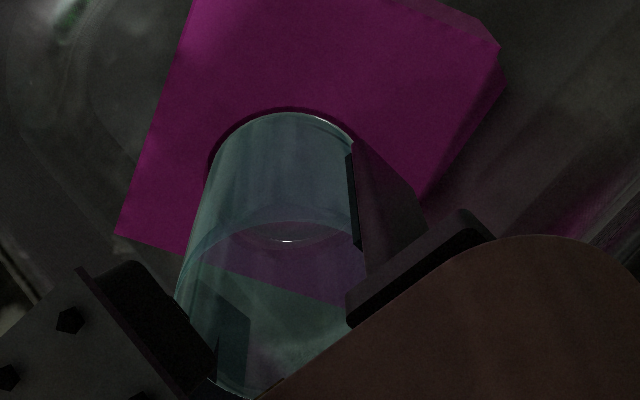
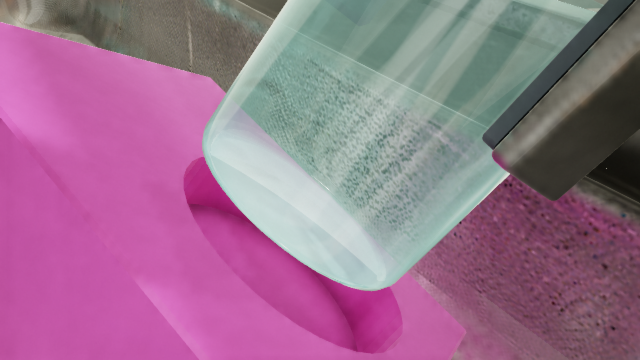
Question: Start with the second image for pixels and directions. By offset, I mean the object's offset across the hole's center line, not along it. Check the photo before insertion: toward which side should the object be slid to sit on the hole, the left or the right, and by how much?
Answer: The right, 5.5 mm
